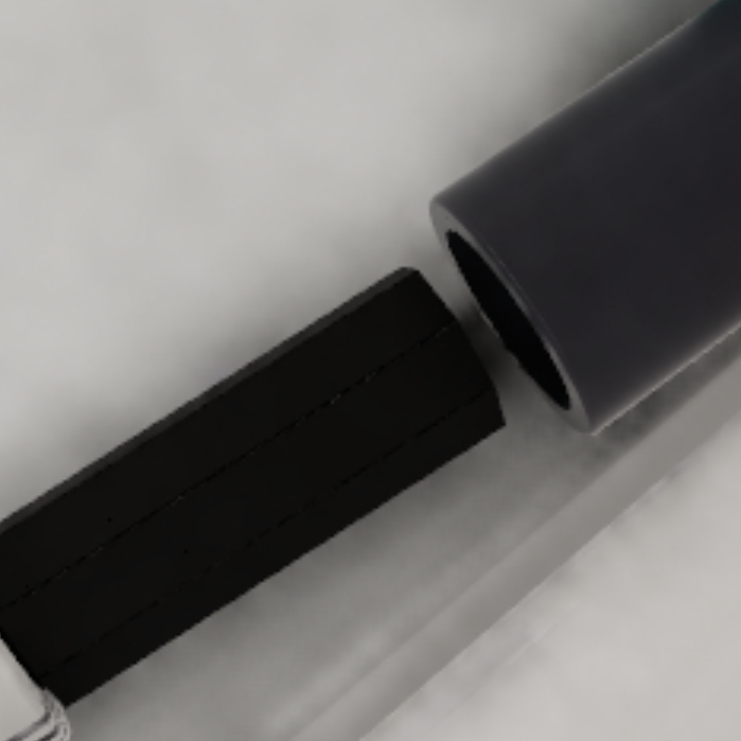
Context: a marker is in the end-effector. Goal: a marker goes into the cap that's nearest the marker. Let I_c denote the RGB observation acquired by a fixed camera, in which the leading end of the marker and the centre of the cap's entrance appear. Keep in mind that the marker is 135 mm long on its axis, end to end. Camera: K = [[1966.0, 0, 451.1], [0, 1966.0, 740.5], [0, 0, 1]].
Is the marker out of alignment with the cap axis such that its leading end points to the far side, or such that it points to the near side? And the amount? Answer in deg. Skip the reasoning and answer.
3 deg to the far side
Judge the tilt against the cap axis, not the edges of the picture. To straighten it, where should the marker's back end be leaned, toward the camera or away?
It should be leaned away from the camera.
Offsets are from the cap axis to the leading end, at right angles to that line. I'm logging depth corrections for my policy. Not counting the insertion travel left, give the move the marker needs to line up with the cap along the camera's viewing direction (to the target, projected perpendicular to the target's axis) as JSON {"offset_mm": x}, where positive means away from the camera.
{"offset_mm": -3.6}
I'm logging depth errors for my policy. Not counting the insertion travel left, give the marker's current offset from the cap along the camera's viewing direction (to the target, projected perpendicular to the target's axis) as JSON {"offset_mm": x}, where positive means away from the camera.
{"offset_mm": 3.6}
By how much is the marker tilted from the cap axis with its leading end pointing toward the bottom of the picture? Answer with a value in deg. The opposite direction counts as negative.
3
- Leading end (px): [453, 345]
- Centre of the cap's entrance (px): [512, 318]
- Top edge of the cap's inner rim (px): [450, 226]
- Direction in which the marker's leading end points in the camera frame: [0.83, -0.55, 0.07]
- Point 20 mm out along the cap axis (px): [283, 482]
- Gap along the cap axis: 4.1 mm
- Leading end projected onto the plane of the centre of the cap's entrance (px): [500, 312]
